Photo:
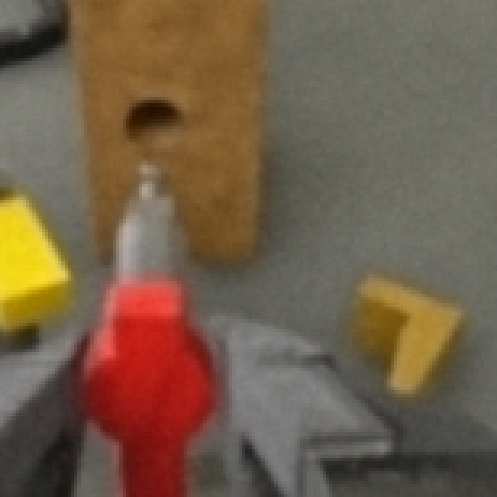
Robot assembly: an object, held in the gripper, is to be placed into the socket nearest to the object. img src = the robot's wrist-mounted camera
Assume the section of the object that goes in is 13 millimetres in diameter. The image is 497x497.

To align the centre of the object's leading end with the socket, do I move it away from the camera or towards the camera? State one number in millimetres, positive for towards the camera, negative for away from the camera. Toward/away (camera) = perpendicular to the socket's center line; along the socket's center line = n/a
2
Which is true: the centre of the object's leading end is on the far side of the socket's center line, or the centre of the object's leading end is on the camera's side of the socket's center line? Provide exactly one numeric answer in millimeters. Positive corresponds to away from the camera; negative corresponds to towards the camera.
2
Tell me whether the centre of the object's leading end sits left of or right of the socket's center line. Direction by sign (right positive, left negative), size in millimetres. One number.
0
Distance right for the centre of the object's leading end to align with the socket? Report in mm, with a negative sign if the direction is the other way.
0
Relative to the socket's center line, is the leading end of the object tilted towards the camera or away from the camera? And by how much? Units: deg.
away, 12°
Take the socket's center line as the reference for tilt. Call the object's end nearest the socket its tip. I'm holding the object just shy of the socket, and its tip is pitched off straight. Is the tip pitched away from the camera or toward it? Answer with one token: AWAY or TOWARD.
AWAY
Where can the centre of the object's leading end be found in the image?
[152, 180]
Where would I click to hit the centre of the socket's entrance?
[154, 124]
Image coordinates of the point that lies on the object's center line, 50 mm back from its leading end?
[150, 312]
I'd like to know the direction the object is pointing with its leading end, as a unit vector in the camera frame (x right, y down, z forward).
[0.03, -0.52, 0.85]
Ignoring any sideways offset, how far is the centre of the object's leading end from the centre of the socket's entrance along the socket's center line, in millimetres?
17 mm
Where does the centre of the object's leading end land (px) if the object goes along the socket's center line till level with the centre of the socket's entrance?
[152, 132]
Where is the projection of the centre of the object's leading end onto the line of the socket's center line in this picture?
[154, 172]
